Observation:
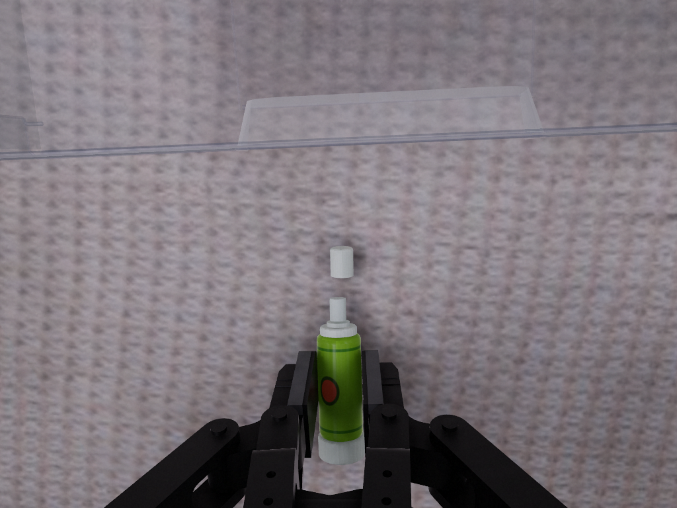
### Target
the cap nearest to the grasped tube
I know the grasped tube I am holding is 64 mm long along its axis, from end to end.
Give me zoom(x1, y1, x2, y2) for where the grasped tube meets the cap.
zoom(270, 230, 420, 380)
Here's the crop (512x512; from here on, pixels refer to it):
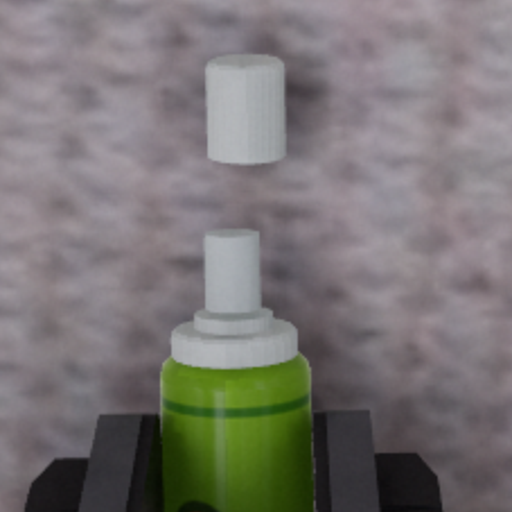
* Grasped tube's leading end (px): x=231, y=232
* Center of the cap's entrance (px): x=246, y=154
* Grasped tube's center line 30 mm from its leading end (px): x=238, y=487
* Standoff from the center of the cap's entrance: 8.1 mm
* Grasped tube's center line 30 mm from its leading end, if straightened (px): x=235, y=476
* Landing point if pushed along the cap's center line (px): x=230, y=164

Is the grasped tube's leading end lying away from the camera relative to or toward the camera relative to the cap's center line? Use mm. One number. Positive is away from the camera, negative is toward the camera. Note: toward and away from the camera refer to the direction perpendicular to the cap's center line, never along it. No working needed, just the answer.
-4.8

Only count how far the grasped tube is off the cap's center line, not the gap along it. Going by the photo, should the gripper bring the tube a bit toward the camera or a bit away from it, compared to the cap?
A bit away from the camera, 4.8 mm.

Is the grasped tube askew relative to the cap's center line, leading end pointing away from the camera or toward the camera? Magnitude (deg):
Away, 7.1 deg

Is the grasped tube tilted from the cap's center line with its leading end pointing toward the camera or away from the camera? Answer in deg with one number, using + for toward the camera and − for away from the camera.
-7.1

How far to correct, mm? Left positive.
-1.9 mm

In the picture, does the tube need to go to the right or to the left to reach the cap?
It needs to go to the right.

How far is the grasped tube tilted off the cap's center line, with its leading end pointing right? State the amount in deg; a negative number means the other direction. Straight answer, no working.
-0.7
